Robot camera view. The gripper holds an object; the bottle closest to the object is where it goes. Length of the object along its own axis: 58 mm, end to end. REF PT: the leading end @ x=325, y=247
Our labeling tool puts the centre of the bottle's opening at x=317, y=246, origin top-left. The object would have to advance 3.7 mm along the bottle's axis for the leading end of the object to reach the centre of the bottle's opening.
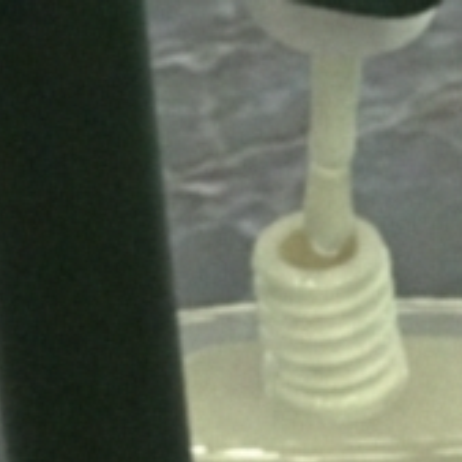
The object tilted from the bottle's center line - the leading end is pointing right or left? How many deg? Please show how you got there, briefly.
Leading end at x=325, y=247
20 mm back along its center line: x=336, y=64
If it were straight, that would be at x=304, y=62
The difference has a component of 31.3 px right
At about 12.22 px/mm, that's 31.3 / 12.22 = 2.6 mm
Its upper end leans asin(2.6 / 20) = 7° that way, so its leading end points left
Answer: left, 7°

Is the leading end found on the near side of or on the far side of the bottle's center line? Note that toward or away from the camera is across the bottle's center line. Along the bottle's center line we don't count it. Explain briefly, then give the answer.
Leading end at x=325, y=247, bottle at x=317, y=246
Gap along the axis ≈ 3.7 mm
Pushed straight in, it lands at x=329, y=279
Its miss has a component of 34.4 px to the near side
Scale that way ≈ 7.76 px/mm
Offset = 34.4 / 7.76 = 4.4 mm
Answer: near side

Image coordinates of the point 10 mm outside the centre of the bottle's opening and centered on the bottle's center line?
x=307, y=157

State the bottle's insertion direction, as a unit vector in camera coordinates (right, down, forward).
[0.09, 0.67, 0.74]

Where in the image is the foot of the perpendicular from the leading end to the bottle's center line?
x=313, y=213
